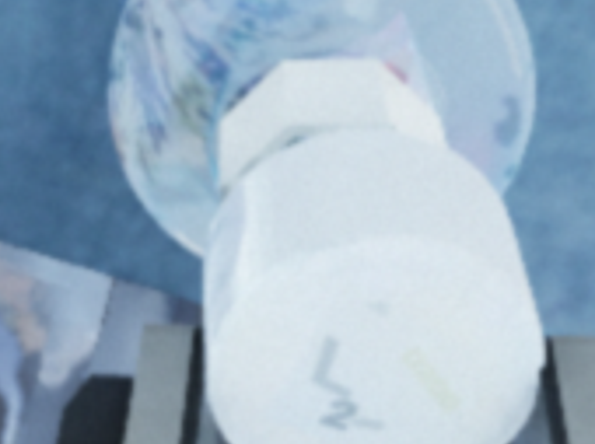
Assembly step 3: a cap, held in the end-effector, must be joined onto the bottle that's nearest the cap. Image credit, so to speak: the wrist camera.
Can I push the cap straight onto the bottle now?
Not yet. Tilt the cap's tail end 5 degrees toward the camera, pivoting on its leading end. Move the cap 1.6 mm left. Then guide it straight on.
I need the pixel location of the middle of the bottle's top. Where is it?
[340, 231]
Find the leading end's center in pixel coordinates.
[358, 256]
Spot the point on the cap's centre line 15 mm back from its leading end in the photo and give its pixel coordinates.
[371, 343]
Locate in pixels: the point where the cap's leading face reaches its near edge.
[343, 124]
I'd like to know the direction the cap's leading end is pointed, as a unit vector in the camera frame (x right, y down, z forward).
[-0.08, -0.62, 0.78]
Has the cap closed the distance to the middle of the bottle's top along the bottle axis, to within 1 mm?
no
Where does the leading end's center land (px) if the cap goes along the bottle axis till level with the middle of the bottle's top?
[355, 234]
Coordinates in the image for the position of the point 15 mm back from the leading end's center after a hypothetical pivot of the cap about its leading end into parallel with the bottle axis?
[367, 332]
